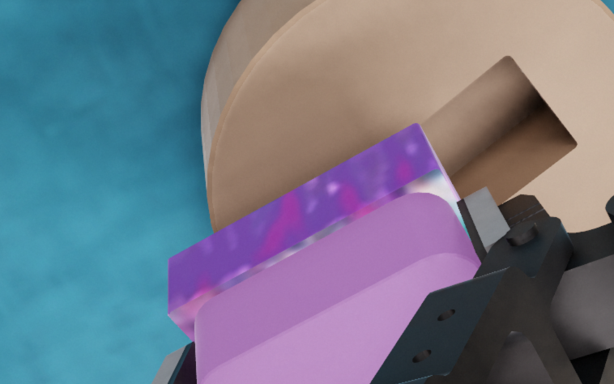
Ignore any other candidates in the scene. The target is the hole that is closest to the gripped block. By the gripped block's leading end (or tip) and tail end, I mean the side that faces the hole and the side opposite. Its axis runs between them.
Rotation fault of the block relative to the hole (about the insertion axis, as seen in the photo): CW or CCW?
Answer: CW
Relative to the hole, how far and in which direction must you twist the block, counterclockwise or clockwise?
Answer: Twist it 11.5° counterclockwise.
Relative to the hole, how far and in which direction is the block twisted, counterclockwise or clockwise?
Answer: It's twisted 11.5° clockwise.
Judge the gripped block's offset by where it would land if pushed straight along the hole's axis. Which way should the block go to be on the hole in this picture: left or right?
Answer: right
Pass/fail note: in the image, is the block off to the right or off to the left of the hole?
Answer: Off to the left
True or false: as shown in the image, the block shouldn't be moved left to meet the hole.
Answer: True
